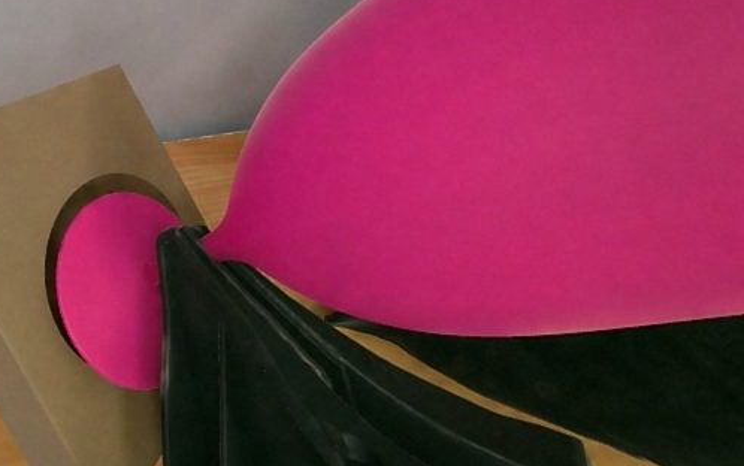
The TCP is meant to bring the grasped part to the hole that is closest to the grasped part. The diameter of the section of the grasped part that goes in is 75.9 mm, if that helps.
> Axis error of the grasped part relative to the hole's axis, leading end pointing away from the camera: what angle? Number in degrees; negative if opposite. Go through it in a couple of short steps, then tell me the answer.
Leading end at (139, 279)
50 mm back along its center line: (224, 242)
If it were straight, that would be at (234, 267)
The difference has a component of 3.3 px nearer to the camera
At about 1.81 px/mm, that's 3.3 / 1.81 = 1.8 mm
Its rear end leans asin(1.8 / 50) = 2° that way, so its leading end points further from the camera
Final answer: 2
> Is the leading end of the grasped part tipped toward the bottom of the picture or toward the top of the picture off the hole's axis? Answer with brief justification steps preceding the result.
Leading end at (139, 279)
50 mm back along its center line: (224, 242)
If it were straight, that would be at (234, 267)
The difference has a component of 25.7 px toward the top of the picture
At about 3.13 px/mm, that's 25.7 / 3.13 = 8.2 mm
Its rear end leans asin(8.2 / 50) = 9° that way, so its leading end points toward the bottom of the picture
Final answer: down
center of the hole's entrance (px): (130, 263)
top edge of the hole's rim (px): (120, 173)
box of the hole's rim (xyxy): [44, 173, 194, 374]
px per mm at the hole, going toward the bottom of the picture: 2.5
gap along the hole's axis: 6.0 mm
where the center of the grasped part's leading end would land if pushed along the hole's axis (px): (130, 281)
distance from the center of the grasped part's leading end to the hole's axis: 6.9 mm
